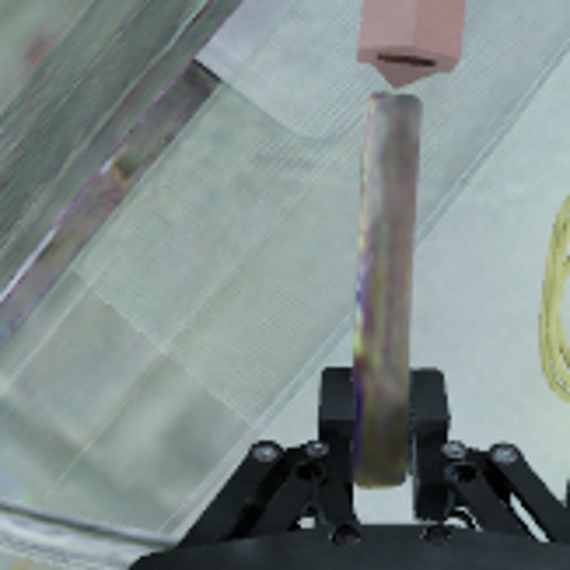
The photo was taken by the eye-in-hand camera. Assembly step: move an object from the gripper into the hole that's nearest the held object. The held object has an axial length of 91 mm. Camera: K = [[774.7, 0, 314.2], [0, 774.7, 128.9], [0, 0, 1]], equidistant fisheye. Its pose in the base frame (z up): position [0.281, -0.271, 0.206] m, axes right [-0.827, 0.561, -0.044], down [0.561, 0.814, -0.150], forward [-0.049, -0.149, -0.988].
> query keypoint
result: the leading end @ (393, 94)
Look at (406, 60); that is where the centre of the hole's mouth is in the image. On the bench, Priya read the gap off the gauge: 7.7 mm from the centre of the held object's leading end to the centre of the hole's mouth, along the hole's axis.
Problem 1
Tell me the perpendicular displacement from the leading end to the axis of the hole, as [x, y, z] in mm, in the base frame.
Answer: [-1.6, 1.4, 2.3]
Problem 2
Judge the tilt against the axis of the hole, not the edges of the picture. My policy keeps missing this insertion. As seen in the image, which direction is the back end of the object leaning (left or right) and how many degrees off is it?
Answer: Right, 4 degrees
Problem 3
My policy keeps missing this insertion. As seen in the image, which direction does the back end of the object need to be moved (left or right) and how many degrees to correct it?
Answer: Left, 4 degrees
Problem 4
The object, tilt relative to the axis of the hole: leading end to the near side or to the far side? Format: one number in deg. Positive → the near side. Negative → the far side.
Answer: 1
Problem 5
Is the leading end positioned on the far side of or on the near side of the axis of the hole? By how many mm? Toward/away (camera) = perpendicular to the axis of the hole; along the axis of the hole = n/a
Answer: Hard to tell from this view: somewhere between 6.0 mm to the near side and 8.0 mm to the far side. I'd look again from closer, or from another side.
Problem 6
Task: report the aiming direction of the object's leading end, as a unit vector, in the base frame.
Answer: [-0.60, -0.80, 0.02]
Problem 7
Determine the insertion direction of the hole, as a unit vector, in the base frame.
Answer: [-0.65, -0.76, 0.00]
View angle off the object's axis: 80°
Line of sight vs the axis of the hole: 76°
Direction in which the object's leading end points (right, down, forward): [0.04, -0.99, 0.13]
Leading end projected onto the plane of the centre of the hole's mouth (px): (397, 61)
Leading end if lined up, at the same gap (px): (403, 93)
